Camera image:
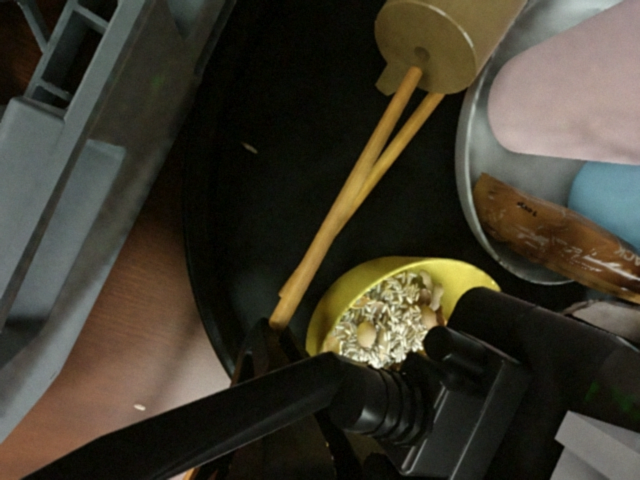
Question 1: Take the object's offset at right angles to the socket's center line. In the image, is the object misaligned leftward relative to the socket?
No
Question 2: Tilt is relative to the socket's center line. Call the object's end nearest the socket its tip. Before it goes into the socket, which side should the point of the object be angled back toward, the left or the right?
It should be angled back toward the right.
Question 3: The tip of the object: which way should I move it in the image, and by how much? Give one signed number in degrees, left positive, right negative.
-6°
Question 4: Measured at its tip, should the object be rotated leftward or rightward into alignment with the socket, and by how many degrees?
Rightward, 6°
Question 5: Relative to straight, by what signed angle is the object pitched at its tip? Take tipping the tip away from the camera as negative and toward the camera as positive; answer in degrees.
+6°
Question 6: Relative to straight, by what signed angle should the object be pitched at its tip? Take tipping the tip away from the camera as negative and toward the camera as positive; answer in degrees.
-6°
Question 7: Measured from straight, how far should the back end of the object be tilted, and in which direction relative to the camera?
6°, toward the camera
